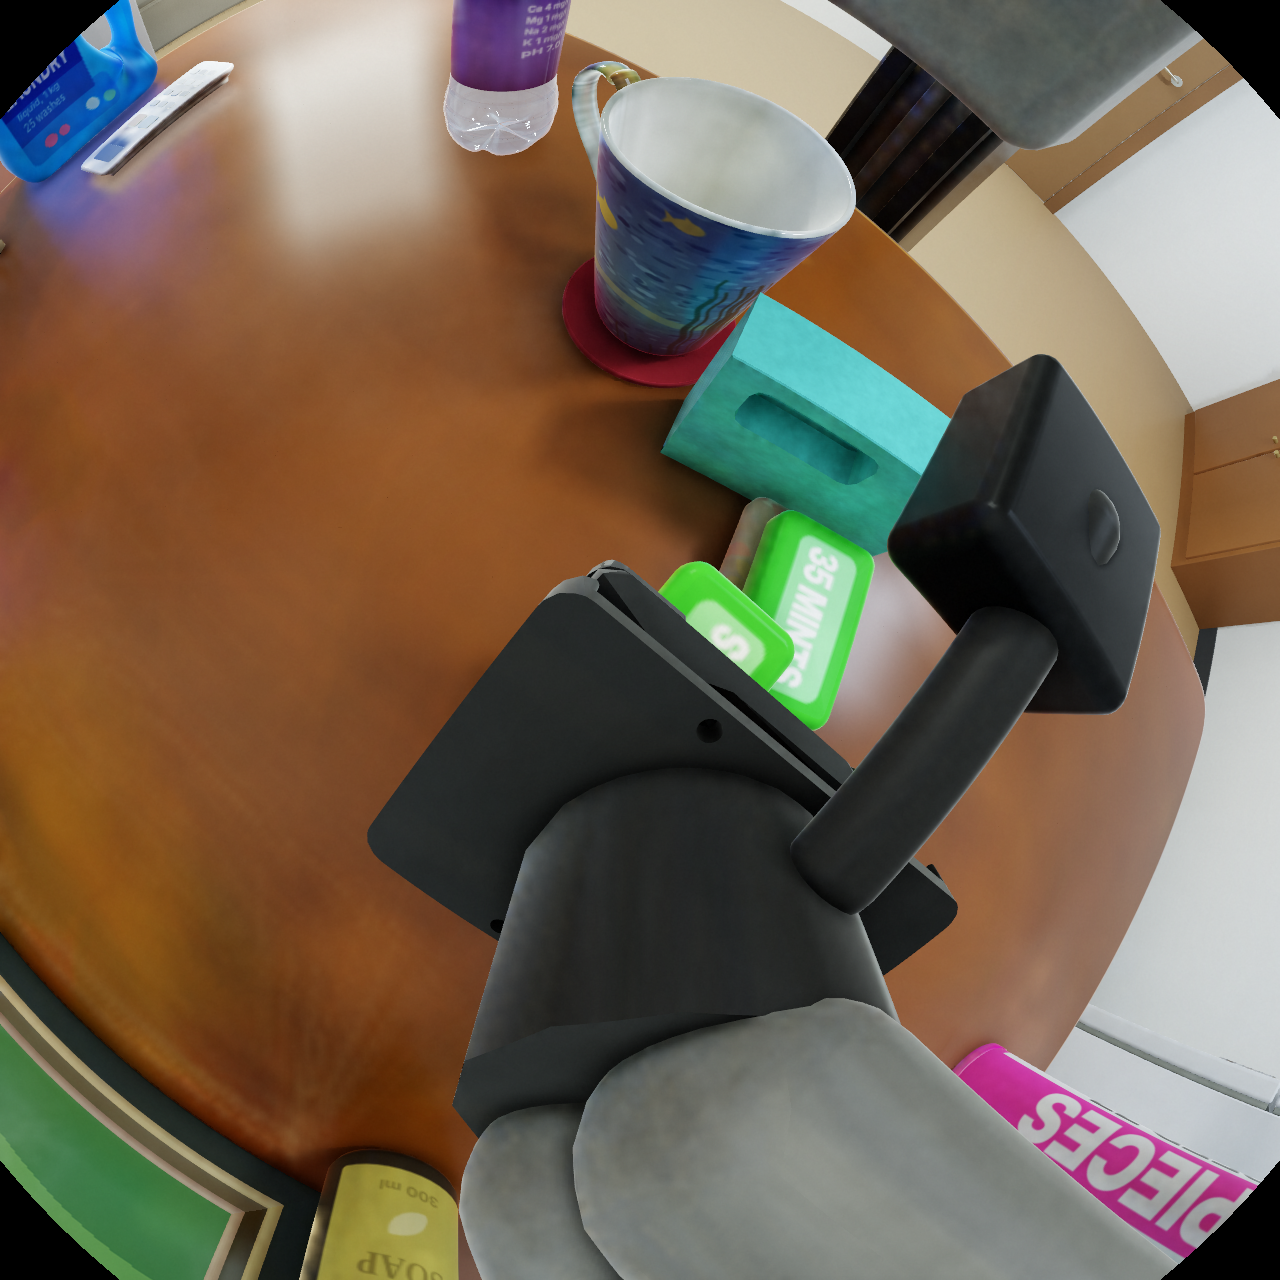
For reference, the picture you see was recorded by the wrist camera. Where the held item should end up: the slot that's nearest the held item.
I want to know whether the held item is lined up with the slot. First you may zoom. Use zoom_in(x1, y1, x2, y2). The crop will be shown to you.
zoom_in(560, 350, 940, 730)
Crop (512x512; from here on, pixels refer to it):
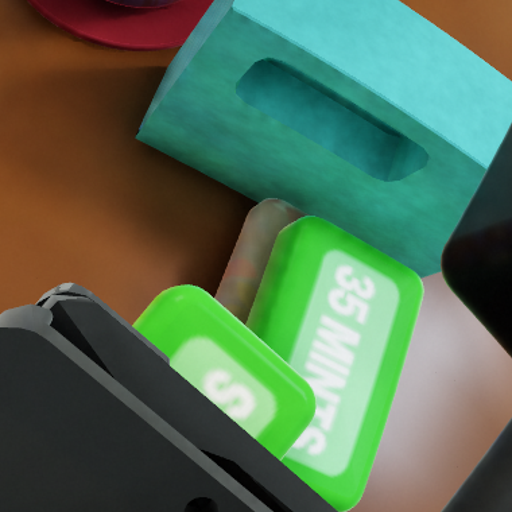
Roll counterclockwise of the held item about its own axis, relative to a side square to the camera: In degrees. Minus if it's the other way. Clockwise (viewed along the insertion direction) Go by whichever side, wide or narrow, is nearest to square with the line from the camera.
-13
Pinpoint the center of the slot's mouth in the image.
(332, 123)
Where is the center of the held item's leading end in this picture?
(252, 336)
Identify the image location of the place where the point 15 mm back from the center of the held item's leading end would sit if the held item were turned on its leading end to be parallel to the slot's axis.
(231, 391)
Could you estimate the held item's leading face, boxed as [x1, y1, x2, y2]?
[186, 280, 317, 391]
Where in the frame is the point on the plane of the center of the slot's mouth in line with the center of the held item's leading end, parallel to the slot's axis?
(322, 142)
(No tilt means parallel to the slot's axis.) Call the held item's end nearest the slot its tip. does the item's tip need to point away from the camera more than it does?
yes
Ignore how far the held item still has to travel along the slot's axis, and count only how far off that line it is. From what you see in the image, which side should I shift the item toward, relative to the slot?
The right
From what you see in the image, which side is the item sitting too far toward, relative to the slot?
The left
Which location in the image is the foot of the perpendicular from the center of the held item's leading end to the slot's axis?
(260, 325)
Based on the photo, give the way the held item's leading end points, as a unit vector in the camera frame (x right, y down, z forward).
[0.64, -0.77, -0.01]
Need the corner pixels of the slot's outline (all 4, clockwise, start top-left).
(265, 50), (439, 158), (387, 186), (227, 92)
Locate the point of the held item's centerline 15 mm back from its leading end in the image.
(215, 382)
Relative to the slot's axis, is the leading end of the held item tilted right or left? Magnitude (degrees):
Right, 18°
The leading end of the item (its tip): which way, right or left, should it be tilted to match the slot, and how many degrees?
Left, 18°
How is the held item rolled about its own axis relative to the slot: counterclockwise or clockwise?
Counterclockwise
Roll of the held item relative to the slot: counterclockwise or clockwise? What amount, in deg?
Counterclockwise, 2°
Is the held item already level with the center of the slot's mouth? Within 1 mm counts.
No
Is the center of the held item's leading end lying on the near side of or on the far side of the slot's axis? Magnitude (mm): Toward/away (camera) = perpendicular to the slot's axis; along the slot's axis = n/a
Far side, 11.0 mm
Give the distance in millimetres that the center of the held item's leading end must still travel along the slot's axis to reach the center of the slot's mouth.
60.7 mm
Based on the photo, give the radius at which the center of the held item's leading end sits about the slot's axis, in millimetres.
11.0 mm
